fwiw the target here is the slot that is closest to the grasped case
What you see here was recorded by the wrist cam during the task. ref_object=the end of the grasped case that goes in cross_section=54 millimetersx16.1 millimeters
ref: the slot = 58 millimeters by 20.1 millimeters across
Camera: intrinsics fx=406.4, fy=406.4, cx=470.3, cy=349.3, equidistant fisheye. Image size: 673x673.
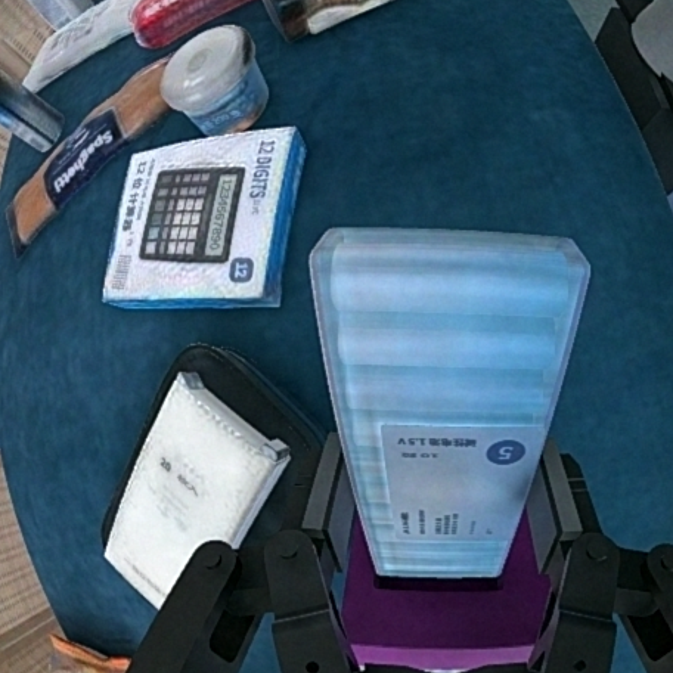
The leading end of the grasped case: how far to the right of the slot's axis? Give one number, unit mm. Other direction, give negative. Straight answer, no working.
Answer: 0
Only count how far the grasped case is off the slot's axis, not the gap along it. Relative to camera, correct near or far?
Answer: Near
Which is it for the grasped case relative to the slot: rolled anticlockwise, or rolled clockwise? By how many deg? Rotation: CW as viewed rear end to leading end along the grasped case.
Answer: 0.4 deg anticlockwise
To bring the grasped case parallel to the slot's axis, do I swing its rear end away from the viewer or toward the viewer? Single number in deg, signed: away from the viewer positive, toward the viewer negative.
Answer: 6.5
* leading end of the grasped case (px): [438, 562]
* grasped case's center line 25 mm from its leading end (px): [439, 539]
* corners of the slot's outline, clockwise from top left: [376, 551], [500, 553], [504, 590], [372, 588]
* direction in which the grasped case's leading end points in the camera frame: [-0.07, 0.80, 0.60]
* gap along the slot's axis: 5 mm
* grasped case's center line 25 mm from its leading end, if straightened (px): [439, 533]
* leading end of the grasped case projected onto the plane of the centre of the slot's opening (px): [438, 568]
